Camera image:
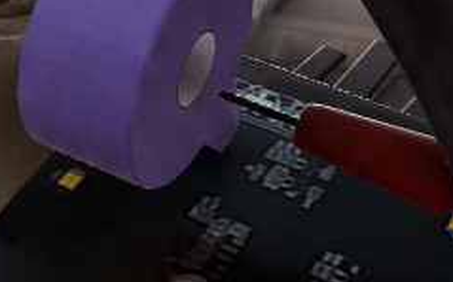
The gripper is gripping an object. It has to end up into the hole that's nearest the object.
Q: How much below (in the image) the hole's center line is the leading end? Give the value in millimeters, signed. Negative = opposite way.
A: +2.1
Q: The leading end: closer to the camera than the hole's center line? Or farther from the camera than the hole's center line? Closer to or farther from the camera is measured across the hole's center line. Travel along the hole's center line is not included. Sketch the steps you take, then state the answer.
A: Leading end at x=214, y=91, hole at x=196, y=69
Gap along the axis ≈ 1.9 mm
Pushed straight in, it lands at x=203, y=87
Its miss has a component of 12.2 px farther from the camera
Scale that way ≈ 2.3 px/mm
Offset = 12.2 / 2.3 = 5.3 mm
Answer: Farther
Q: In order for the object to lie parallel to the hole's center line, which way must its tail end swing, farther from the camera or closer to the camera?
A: Closer
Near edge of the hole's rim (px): x=184, y=64
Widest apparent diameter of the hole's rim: 78 px
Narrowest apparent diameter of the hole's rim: 27 px
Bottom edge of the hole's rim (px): x=182, y=106
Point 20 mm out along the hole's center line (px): x=326, y=117
